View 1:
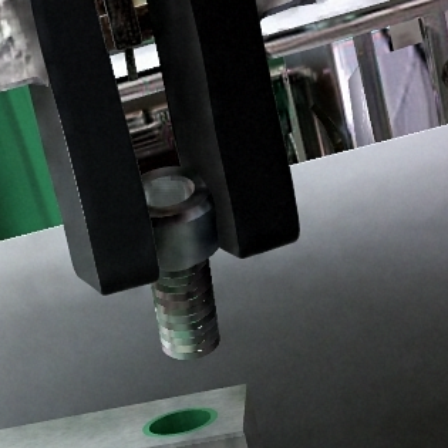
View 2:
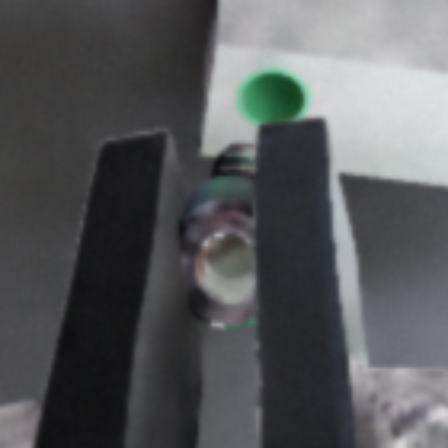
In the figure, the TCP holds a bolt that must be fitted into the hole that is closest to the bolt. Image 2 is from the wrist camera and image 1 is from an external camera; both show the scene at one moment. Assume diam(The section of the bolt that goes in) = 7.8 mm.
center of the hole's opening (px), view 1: (179, 422)
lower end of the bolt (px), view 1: (190, 340)
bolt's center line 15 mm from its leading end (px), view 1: (176, 251)
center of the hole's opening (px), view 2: (273, 98)
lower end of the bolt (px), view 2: (243, 174)
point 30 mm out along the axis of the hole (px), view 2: (278, 296)
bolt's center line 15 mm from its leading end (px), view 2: (234, 227)
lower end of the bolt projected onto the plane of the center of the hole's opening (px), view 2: (244, 119)
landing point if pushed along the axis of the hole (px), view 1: (206, 407)

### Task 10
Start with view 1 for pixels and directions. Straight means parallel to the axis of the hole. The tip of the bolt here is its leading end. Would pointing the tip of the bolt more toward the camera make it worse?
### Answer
No

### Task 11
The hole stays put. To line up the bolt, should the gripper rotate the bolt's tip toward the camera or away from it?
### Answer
Rotate the tip 23° toward the camera.

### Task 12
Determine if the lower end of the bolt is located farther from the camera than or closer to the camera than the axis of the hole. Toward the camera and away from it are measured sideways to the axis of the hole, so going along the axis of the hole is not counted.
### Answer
farther

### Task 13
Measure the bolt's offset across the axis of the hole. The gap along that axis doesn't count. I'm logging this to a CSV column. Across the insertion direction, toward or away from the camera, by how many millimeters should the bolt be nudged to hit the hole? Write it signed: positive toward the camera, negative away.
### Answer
3.5

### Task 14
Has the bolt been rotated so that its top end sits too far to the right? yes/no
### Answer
yes

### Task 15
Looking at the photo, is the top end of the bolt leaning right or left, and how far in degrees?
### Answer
Right, 3°
